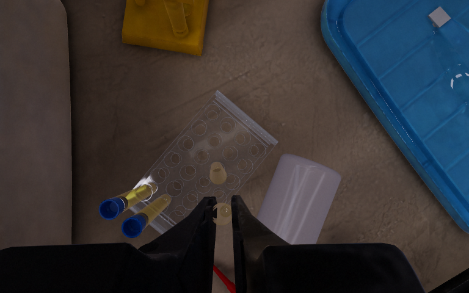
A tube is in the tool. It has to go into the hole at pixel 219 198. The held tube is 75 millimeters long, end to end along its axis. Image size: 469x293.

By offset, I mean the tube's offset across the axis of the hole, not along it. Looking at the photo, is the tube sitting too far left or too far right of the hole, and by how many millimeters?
Too far right, 6 mm
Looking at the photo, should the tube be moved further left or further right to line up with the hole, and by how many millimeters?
Further left, 6 mm
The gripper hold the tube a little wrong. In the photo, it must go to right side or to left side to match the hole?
Left side
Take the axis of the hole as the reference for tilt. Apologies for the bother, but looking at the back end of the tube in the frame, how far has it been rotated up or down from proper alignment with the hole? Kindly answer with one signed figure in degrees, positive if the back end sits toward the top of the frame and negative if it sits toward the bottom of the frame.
+13°
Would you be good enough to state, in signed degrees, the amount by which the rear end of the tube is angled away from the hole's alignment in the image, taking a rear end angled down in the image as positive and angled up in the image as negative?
-13°
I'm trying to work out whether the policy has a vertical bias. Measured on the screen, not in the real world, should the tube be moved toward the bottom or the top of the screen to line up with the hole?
Top
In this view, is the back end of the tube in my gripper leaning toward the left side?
Yes
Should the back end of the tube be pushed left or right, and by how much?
Right, 5°
